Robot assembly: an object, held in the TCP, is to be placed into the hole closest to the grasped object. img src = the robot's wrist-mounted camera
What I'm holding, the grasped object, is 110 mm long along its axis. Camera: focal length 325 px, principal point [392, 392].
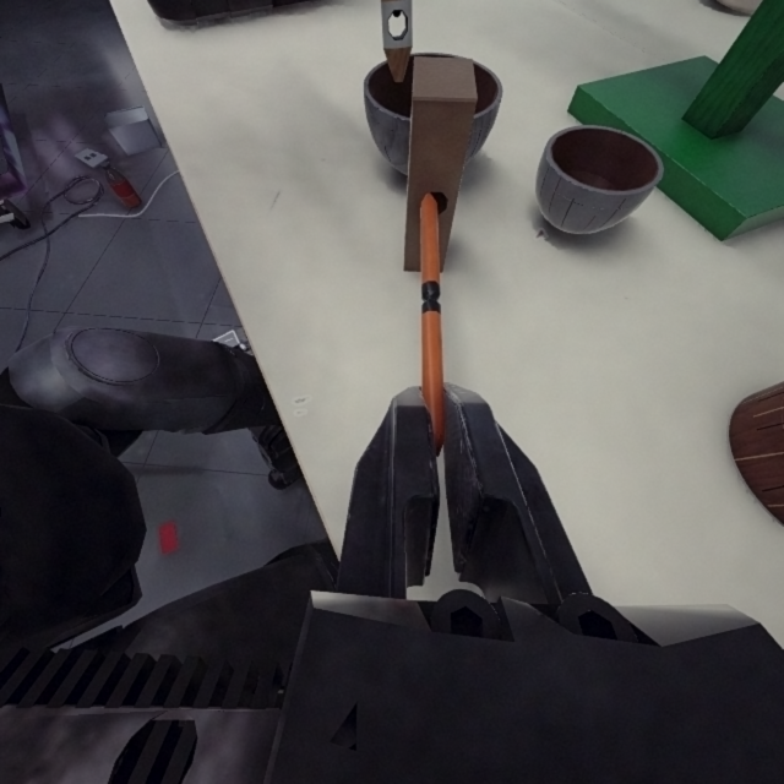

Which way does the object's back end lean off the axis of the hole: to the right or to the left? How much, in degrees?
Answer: 0°
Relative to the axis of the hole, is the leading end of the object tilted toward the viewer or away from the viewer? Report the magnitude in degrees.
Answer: 1° toward
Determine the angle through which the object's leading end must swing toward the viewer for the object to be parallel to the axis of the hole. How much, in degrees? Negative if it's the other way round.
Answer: -1
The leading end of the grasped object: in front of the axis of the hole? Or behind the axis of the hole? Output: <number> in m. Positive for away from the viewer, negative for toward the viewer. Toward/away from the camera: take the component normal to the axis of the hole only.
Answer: -0.0056
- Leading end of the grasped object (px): [428, 196]
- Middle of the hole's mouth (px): [435, 203]
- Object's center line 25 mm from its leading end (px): [429, 239]
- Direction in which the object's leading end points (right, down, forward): [0.03, -0.92, 0.40]
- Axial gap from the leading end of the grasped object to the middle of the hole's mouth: 0.0026 m
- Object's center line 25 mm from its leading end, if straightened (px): [429, 238]
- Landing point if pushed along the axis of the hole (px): [428, 192]
